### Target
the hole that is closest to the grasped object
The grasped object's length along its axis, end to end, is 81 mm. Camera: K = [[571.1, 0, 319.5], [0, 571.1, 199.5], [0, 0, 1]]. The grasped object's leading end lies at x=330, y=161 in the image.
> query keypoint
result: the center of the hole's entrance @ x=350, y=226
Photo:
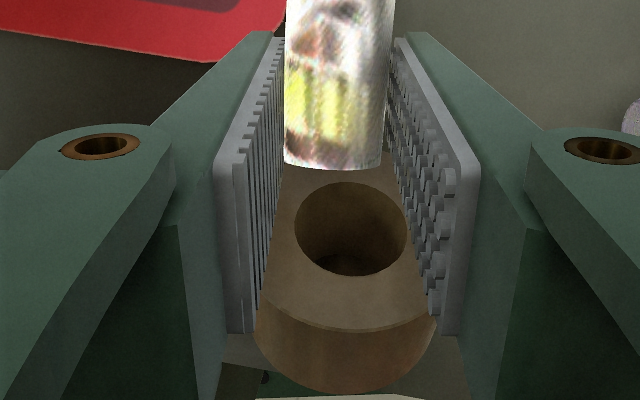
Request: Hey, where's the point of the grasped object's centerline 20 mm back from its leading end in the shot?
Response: x=336, y=59
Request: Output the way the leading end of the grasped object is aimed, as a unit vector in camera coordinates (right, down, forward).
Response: [-0.06, 0.97, 0.23]
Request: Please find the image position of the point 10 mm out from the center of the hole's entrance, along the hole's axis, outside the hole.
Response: x=353, y=199
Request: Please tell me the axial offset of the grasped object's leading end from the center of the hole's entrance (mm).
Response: 22.4
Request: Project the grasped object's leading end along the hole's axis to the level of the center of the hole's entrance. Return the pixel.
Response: x=325, y=226
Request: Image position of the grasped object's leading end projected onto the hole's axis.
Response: x=358, y=161
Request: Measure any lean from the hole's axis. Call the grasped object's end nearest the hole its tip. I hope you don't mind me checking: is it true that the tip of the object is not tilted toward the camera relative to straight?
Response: No
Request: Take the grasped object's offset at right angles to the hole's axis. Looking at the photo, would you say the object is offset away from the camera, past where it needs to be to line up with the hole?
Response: No
